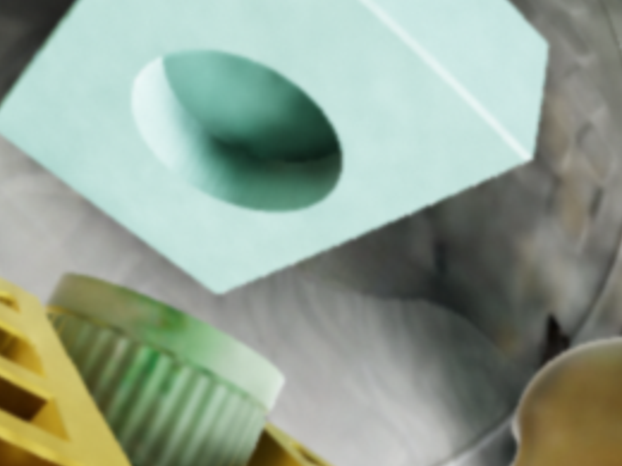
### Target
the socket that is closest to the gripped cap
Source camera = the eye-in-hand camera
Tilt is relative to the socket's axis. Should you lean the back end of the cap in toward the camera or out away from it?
toward
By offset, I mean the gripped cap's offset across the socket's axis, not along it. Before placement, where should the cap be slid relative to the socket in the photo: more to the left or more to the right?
It should be slid more to the left.
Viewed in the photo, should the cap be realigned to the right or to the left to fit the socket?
Left
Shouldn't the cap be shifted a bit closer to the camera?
Yes
